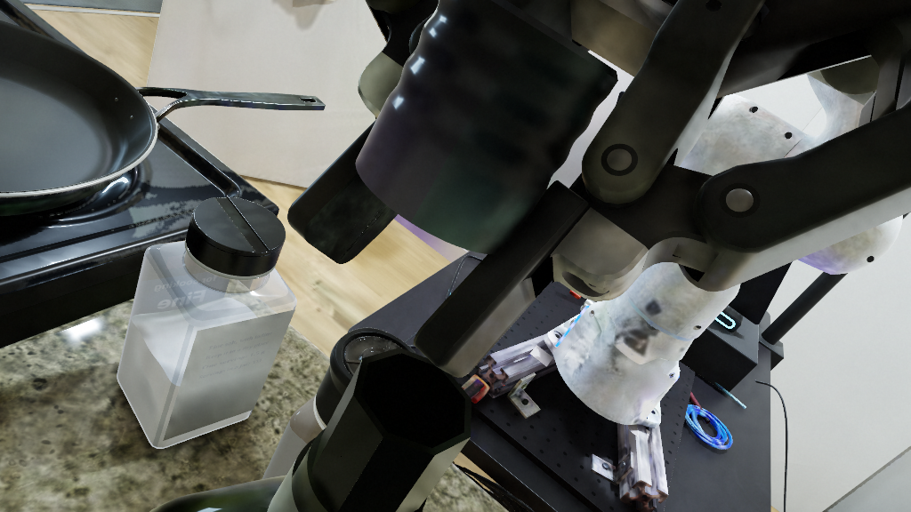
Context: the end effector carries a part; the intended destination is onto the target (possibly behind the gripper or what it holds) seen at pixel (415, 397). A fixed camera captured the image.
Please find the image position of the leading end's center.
[434, 201]
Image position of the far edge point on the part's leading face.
[450, 182]
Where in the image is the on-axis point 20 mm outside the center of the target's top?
[459, 324]
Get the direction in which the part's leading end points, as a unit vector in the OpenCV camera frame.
[-0.49, 0.79, 0.37]
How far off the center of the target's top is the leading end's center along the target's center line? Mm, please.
34.7 mm
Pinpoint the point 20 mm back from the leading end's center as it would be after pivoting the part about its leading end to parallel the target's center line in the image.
[485, 101]
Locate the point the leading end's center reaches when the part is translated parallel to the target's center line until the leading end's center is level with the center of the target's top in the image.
[365, 336]
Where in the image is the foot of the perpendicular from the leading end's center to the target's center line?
[498, 262]
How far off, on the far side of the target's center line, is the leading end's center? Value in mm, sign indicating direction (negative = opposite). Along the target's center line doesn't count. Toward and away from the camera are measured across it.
8.6
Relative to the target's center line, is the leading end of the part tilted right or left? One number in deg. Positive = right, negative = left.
-2
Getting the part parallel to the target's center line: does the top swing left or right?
left
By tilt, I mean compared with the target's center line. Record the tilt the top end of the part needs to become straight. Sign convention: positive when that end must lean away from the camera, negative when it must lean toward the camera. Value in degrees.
-8°
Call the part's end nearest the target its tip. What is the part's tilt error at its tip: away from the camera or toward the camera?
The tip is off by 8° toward the camera.
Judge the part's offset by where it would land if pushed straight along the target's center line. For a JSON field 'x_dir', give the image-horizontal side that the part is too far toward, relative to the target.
left
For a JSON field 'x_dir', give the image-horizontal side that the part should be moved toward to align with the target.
right
